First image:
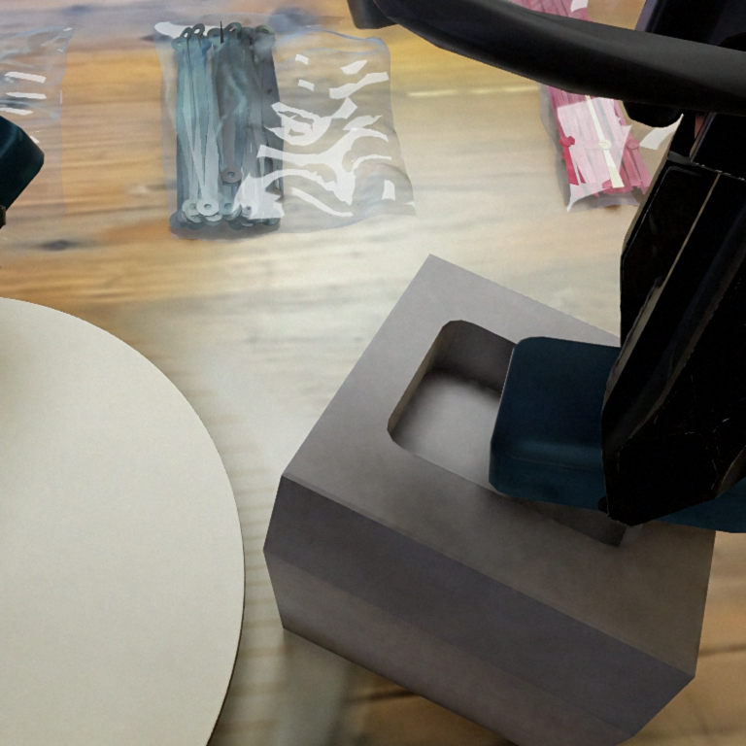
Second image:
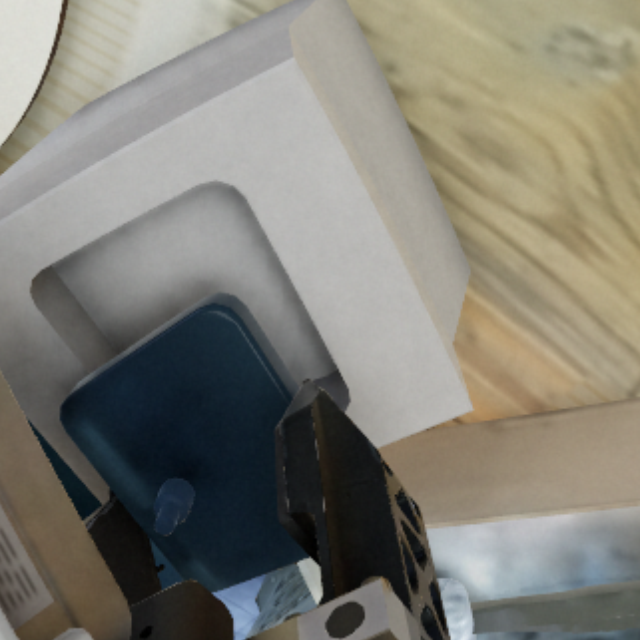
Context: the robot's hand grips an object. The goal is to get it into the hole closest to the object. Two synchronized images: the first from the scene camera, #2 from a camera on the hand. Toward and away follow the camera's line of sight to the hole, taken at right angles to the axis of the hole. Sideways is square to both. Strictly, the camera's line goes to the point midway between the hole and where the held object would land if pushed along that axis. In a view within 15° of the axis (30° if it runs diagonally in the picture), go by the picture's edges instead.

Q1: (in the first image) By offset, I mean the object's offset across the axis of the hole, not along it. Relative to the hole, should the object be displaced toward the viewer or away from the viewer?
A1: Away from the viewer
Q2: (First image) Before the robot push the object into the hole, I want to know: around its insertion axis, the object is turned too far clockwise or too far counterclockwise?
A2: Too far counterclockwise
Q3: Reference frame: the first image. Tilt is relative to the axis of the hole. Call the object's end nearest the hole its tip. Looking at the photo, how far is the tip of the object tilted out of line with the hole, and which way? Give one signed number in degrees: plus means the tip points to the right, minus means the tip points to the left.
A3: 16°
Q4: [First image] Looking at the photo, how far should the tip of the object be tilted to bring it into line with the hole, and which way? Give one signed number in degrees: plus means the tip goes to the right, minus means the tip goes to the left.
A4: -16°
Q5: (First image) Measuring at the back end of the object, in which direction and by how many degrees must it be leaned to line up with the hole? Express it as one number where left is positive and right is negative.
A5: -16°
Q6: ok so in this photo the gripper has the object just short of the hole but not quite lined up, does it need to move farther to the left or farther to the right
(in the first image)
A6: farther to the left
